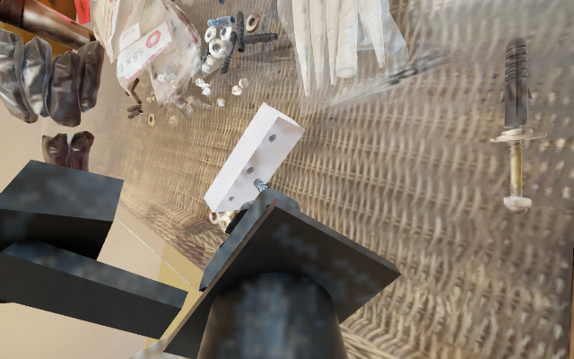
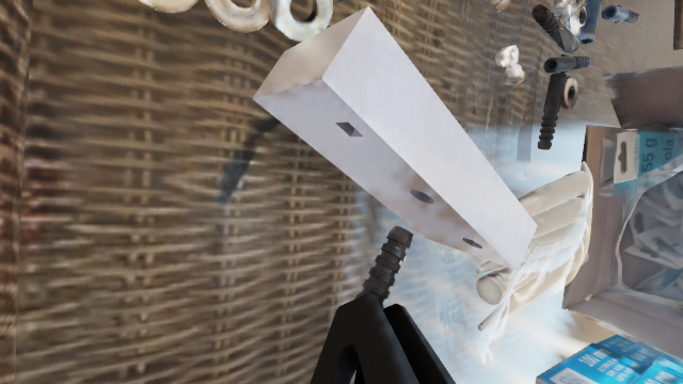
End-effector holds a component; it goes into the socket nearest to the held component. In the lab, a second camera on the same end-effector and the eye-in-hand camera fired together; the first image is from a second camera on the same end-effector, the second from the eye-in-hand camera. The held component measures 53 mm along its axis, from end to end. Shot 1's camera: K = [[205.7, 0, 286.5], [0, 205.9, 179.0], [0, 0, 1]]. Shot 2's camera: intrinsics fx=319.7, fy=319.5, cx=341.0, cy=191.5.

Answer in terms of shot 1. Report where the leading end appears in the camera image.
[256, 180]
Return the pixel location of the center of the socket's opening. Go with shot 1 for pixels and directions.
[250, 170]
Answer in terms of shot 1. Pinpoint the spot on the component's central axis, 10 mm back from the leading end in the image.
[262, 187]
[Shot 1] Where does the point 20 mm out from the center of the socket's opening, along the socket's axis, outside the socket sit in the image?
[261, 183]
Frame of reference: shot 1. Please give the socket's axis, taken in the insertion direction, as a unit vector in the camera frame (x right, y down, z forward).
[-0.62, -0.66, 0.42]
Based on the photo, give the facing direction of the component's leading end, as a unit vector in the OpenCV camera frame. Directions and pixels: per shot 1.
[-0.60, -0.65, 0.47]
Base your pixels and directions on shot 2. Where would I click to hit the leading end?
[404, 229]
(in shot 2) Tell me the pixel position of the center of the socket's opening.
[421, 196]
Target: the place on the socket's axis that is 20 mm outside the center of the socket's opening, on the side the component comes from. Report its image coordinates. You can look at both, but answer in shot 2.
[396, 244]
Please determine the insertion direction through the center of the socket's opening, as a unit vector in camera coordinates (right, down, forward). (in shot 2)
[0.50, -0.85, 0.18]
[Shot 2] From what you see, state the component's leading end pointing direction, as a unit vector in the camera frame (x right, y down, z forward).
[0.46, -0.86, 0.21]
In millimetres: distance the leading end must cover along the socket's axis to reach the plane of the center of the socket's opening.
14.2 mm
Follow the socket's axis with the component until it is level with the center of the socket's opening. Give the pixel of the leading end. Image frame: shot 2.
[422, 195]
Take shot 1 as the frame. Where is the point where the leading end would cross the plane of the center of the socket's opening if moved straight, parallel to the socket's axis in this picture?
[248, 171]
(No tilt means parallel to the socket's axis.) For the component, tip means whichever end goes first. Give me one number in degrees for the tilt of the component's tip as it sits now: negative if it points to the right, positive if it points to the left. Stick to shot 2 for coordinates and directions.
+3°
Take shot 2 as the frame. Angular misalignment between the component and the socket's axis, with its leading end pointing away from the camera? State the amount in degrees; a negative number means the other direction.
+1
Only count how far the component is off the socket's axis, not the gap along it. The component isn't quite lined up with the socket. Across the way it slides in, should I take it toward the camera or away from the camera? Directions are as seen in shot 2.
away
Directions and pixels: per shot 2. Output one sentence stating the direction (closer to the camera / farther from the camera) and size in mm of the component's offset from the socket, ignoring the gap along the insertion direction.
The component is 2.1 mm closer to the camera.
